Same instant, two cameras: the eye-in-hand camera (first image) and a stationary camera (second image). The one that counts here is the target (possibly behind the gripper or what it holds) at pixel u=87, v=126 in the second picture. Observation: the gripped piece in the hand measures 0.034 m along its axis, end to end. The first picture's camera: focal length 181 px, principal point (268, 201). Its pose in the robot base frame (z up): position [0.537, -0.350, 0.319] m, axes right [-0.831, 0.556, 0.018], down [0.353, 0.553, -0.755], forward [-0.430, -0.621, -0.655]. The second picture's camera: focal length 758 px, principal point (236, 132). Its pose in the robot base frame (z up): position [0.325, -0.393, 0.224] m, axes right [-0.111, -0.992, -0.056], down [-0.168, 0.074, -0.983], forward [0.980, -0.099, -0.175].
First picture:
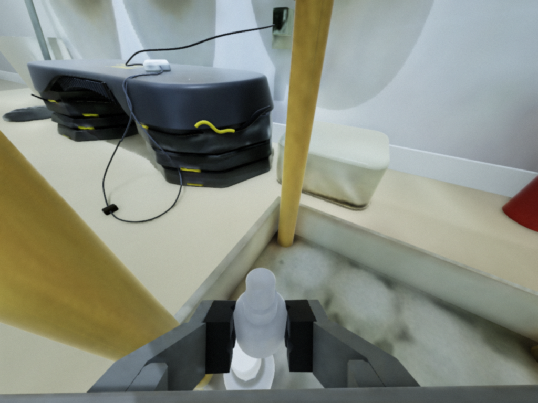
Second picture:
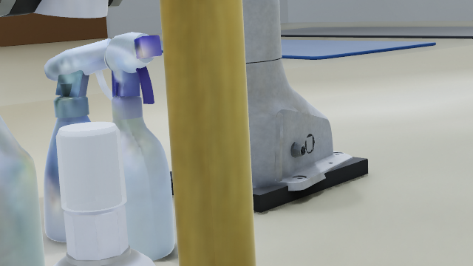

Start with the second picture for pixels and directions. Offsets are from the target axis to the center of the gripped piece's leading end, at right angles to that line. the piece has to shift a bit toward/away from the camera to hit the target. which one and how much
away, 9.2 mm
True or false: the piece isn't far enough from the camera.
True
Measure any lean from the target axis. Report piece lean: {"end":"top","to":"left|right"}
{"end":"top","to":"right"}
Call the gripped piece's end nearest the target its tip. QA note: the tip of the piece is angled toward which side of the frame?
Left
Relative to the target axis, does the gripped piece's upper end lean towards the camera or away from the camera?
towards
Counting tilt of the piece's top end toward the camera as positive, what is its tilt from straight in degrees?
8°
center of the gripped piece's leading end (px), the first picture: (260, 328)
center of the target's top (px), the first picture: (244, 352)
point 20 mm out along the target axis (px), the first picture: (241, 343)
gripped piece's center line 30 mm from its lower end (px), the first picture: (260, 285)
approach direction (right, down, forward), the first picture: [-0.02, 0.76, 0.66]
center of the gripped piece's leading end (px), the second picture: (64, 10)
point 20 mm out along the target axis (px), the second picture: (80, 53)
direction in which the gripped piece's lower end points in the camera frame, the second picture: [-0.11, 0.96, 0.27]
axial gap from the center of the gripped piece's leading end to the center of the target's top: 31.8 mm
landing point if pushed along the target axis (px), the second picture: (75, 132)
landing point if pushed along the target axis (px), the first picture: (261, 344)
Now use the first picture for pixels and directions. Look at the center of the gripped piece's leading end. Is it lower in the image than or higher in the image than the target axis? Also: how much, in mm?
higher, 3.4 mm
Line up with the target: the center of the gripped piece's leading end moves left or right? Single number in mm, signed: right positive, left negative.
-9.1
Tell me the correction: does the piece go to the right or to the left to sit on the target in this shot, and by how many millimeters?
To the left, 9.1 millimeters
